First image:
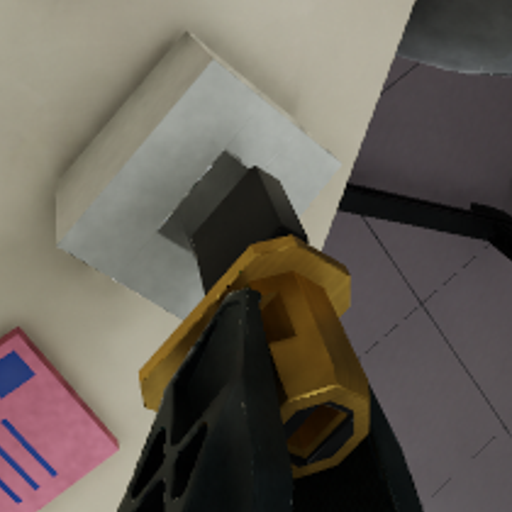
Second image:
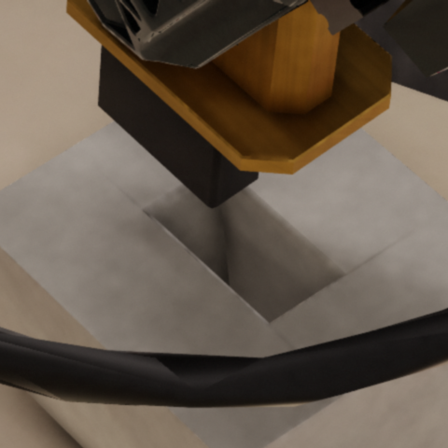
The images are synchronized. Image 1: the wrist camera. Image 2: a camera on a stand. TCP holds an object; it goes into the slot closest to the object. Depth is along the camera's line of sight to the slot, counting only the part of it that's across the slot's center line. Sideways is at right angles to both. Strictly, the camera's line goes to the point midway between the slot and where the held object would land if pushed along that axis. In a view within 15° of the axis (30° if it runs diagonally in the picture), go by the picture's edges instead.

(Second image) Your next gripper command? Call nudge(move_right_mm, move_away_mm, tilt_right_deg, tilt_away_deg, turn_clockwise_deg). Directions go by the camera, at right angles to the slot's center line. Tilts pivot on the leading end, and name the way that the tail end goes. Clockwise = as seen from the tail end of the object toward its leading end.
nudge(8.0, -3.9, -7, 6, 4)
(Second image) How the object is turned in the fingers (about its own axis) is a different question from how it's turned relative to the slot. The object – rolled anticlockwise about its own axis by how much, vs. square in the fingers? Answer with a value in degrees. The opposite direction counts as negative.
1
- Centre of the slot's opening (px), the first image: (209, 202)
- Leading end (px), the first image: (234, 207)
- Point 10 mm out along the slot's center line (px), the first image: (218, 221)
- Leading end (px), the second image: (177, 142)
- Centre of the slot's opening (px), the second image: (242, 241)
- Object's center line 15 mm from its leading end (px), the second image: (182, 77)
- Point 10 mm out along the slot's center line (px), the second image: (238, 196)
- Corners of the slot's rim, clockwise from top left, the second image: (144, 208), (217, 163), (343, 274), (268, 322)
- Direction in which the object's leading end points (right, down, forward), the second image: [-0.01, 0.58, 0.82]
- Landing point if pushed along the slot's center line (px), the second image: (187, 227)
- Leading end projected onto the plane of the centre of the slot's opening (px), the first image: (215, 173)
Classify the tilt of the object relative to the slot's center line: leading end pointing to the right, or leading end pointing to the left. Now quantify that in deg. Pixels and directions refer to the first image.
Right, 7°
